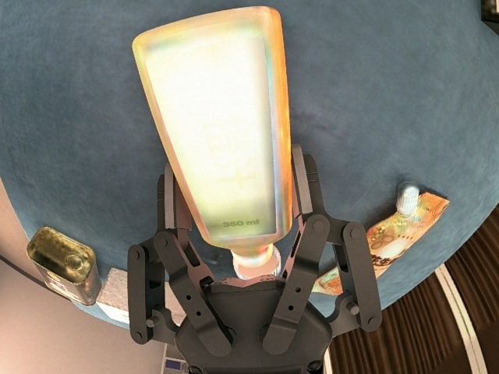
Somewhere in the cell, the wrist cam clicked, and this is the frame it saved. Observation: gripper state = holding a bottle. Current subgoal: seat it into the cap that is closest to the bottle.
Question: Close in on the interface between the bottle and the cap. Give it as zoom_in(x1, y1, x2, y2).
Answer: zoom_in(150, 120, 350, 320)
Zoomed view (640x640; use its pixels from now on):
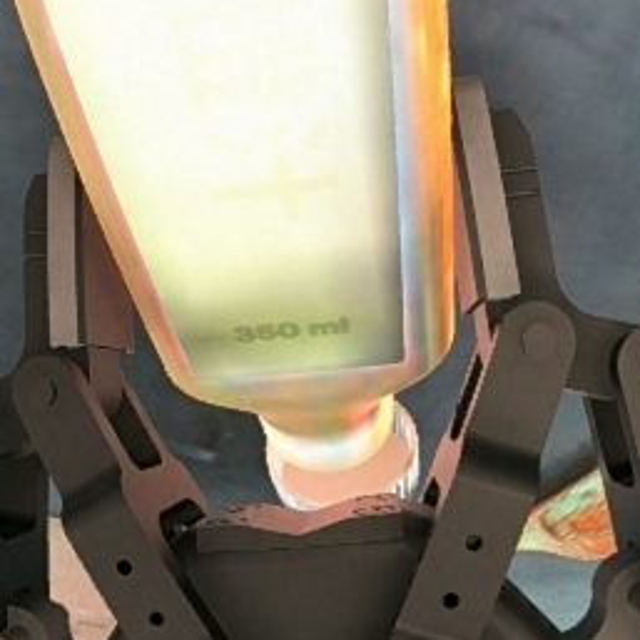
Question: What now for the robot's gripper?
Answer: Swing the bottle's tail end 3 degrees away from the viewer, pivoting on its leading end. Shift the bottle 0.0016 m to the right and 0.0038 m toward the viewer. Then guide it straight in.
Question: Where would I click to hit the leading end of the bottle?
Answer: (329, 417)
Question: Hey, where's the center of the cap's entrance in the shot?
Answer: (340, 443)
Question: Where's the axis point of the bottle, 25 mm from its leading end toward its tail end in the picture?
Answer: (315, 358)
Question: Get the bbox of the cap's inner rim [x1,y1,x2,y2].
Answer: [272, 389, 410, 502]
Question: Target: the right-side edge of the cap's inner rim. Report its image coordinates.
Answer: (409, 428)
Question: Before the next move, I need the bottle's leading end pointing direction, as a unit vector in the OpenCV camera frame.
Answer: [0.13, 0.76, 0.63]
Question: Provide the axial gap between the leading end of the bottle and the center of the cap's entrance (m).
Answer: 0.0074
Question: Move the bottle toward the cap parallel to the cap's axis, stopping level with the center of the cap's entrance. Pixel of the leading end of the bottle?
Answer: (332, 433)
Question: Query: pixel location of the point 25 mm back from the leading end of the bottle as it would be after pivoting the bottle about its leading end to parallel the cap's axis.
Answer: (315, 354)
